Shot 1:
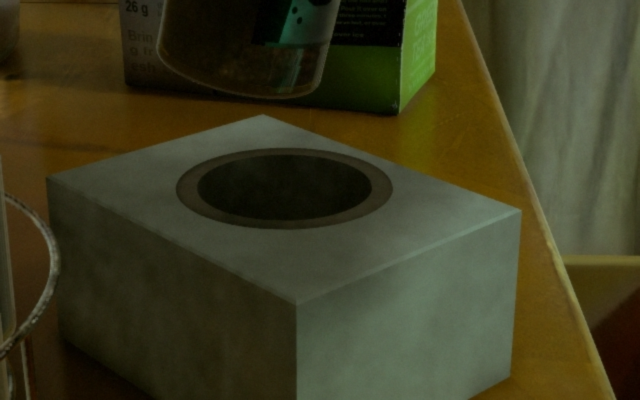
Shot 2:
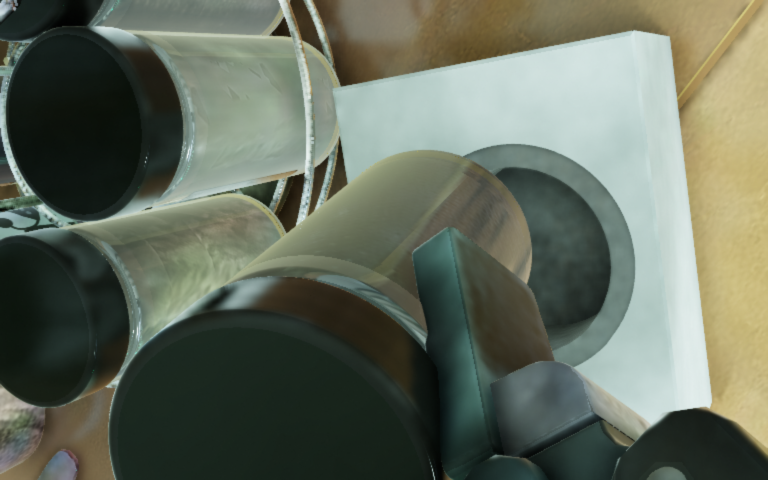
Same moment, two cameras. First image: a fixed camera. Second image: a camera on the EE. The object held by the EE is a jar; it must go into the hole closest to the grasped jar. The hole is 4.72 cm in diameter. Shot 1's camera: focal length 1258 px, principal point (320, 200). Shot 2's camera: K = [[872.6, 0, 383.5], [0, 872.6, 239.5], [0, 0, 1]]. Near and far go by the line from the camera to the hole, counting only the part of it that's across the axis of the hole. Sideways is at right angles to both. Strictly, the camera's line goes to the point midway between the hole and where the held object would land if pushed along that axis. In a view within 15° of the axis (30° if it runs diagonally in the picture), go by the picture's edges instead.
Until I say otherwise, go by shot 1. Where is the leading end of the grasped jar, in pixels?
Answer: (237, 69)

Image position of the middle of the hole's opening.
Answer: (284, 185)

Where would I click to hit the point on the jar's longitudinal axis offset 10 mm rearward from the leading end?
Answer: (245, 33)

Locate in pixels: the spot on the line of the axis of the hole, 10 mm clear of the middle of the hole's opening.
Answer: (284, 150)

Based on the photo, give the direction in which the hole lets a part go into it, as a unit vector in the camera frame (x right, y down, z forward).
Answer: [0.00, 0.92, 0.39]

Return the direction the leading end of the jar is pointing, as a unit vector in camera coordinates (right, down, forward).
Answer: [-0.22, 0.90, 0.39]

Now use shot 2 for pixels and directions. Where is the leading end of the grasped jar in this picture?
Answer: (432, 246)

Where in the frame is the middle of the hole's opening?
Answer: (514, 262)

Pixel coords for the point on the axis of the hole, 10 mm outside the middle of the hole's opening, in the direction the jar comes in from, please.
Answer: (501, 271)

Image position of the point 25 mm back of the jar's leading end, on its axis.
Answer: (402, 287)

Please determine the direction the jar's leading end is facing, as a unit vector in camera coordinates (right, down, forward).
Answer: [0.28, -0.31, 0.91]

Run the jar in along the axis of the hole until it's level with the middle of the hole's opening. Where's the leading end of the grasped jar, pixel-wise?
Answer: (482, 222)

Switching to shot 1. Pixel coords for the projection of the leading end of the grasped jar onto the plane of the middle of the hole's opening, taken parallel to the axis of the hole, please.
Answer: (239, 181)

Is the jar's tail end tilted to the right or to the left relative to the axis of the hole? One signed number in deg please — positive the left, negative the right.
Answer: -12.6

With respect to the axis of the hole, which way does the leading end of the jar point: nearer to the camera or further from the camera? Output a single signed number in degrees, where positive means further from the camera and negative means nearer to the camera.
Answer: 1.2

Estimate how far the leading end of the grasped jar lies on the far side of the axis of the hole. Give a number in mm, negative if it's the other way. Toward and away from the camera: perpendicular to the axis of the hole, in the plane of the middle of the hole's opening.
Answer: 3.7

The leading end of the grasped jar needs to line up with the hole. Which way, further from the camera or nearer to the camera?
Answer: nearer
